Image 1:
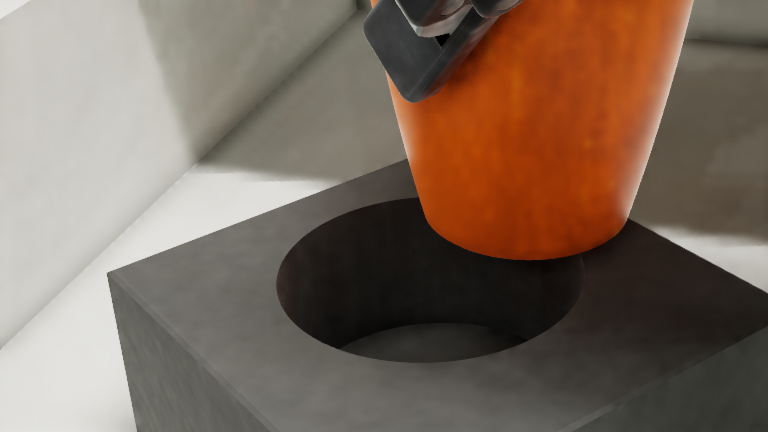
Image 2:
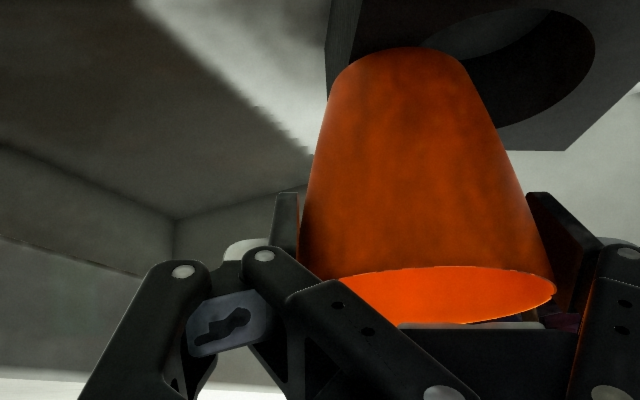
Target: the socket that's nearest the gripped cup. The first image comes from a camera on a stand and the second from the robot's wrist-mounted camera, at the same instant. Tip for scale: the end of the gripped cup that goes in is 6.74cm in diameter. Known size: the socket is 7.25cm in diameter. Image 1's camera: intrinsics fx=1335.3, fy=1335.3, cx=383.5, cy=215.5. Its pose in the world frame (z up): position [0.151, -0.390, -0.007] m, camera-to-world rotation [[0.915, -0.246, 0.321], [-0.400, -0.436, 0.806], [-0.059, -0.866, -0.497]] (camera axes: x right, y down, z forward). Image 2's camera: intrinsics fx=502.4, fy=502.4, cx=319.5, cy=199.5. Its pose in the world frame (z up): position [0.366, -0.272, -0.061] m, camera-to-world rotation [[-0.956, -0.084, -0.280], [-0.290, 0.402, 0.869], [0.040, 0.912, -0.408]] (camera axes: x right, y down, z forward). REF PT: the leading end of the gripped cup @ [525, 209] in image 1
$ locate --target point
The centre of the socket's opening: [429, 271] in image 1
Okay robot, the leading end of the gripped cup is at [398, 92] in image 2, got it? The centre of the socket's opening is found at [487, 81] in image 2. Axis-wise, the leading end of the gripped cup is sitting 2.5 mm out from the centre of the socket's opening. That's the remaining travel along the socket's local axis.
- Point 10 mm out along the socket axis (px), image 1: [427, 235]
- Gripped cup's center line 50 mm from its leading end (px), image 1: [529, 20]
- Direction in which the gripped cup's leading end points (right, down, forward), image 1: [0.03, 0.87, 0.49]
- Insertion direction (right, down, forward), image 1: [0.06, 0.87, 0.50]
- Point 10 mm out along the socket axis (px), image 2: [492, 104]
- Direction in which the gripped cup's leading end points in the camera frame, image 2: [-0.01, -0.91, 0.42]
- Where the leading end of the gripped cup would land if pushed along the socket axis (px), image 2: [397, 86]
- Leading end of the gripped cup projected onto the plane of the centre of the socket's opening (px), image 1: [525, 218]
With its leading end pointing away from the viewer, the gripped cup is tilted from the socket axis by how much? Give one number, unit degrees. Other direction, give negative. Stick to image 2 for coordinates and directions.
1
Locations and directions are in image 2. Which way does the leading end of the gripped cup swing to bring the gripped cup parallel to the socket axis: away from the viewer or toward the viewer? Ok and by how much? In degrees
Toward, 1°
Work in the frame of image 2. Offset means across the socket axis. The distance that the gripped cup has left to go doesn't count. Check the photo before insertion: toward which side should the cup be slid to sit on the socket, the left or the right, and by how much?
The right, 32.0 mm
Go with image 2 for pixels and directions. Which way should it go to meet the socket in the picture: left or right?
Right
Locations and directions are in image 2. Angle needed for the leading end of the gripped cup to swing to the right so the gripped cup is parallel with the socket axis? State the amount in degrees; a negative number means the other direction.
-1
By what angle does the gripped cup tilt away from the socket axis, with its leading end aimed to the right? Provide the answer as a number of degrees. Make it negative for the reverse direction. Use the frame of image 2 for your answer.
1
